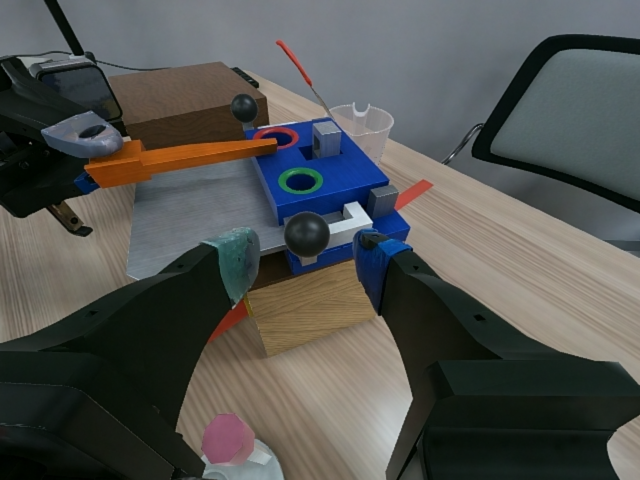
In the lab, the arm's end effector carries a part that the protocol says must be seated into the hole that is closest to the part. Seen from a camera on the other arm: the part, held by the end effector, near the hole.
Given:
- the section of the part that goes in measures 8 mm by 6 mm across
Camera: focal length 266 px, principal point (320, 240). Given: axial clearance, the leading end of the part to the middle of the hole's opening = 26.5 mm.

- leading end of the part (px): (276, 145)
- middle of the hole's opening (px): (316, 146)
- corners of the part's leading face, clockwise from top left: (275, 137), (277, 143), (277, 152), (275, 147)
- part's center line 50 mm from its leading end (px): (196, 158)
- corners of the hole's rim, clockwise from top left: (314, 134), (319, 141), (319, 157), (314, 150)
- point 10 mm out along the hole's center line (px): (302, 148)
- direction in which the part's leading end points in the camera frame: [0.92, -0.26, 0.28]
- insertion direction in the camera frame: [0.93, -0.26, 0.26]
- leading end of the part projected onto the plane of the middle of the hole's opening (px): (314, 138)

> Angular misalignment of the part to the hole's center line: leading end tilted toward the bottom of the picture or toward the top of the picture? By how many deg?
0°

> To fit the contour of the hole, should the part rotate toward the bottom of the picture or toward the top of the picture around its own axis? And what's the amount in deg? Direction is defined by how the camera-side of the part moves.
Can't tell exactly from this view: probably between 32° up and 4° down. A closer look or another angle would help.

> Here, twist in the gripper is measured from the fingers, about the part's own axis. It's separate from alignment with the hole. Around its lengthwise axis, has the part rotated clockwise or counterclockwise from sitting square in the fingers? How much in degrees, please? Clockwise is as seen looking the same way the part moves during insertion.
Unclear from this view: somewhere between 23° clockwise and 13° counterclockwise. A closer look or another angle would help.

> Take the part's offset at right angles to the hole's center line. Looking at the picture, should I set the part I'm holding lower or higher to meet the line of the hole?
lower

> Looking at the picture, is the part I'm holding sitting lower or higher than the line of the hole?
higher
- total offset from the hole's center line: 5.7 mm
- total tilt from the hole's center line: 1°
